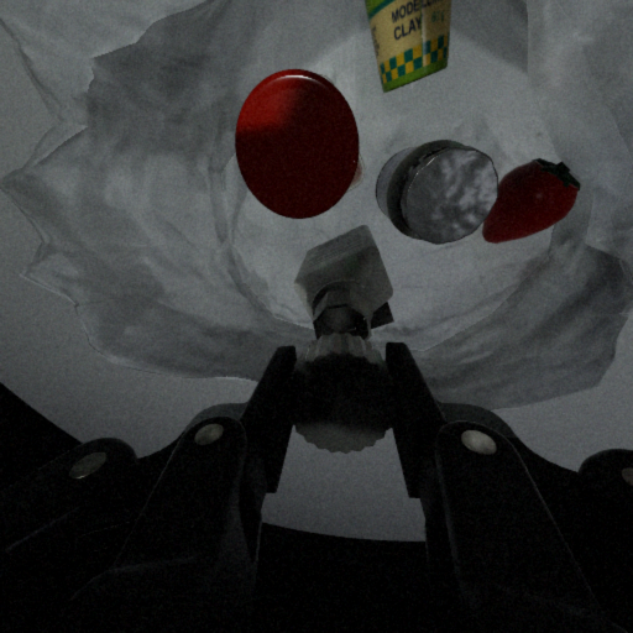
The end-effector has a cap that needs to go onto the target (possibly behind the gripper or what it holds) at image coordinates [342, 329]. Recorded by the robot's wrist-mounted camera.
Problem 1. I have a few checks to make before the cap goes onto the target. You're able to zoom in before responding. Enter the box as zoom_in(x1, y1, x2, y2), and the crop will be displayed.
zoom_in(270, 280, 470, 480)
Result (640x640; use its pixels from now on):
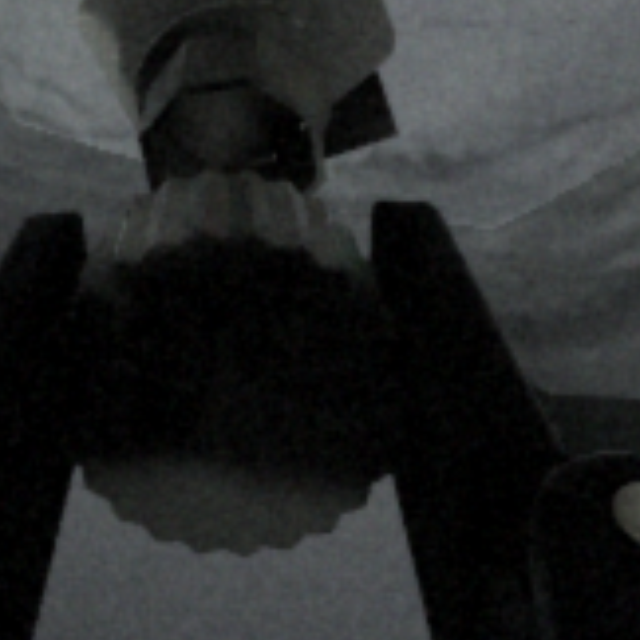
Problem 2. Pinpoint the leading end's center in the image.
(226, 310)
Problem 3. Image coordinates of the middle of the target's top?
(233, 160)
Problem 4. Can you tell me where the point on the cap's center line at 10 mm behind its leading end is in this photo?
(225, 355)
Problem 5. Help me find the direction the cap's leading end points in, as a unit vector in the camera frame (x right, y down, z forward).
[0.09, -0.21, 0.97]
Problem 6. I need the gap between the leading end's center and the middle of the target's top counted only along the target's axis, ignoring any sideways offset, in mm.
30.7
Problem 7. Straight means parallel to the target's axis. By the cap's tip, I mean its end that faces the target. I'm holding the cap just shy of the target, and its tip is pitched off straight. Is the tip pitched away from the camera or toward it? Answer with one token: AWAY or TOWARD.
AWAY
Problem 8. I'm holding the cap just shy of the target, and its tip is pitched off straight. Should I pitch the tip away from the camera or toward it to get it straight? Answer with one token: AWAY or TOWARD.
TOWARD
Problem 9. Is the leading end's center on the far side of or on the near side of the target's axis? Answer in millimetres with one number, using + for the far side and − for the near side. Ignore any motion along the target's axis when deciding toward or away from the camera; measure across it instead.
-0.2
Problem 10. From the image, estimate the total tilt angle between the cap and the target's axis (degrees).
18
